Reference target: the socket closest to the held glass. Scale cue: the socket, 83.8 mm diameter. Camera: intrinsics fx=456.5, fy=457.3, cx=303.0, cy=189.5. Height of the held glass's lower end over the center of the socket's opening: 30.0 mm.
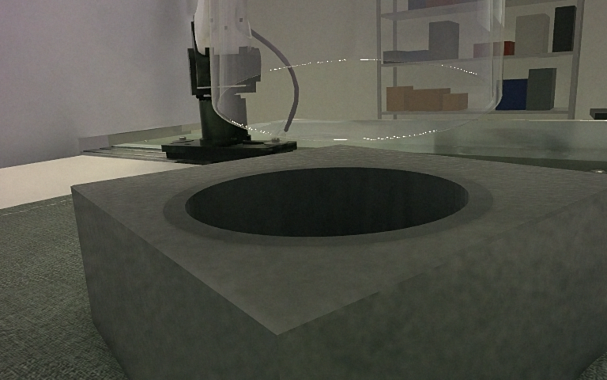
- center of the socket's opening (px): (324, 192)
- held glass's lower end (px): (352, 90)
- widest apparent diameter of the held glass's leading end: 289 px
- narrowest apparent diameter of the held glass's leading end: 82 px
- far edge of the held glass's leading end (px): (348, 60)
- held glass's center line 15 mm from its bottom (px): (351, 38)
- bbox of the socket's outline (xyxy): [185, 167, 468, 236]
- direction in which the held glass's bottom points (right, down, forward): [0.05, 0.88, 0.46]
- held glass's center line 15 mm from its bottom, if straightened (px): (350, 38)
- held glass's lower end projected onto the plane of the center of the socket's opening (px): (354, 188)
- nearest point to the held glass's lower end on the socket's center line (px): (321, 92)
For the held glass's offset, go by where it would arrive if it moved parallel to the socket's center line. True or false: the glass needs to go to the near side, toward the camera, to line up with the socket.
True
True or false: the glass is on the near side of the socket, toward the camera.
False
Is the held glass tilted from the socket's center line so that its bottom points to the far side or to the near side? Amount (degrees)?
14.7° to the far side
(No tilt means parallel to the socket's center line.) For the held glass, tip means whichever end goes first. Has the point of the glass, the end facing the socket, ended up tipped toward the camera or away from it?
Away from it
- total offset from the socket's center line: 9.8 mm
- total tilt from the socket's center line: 14.7°
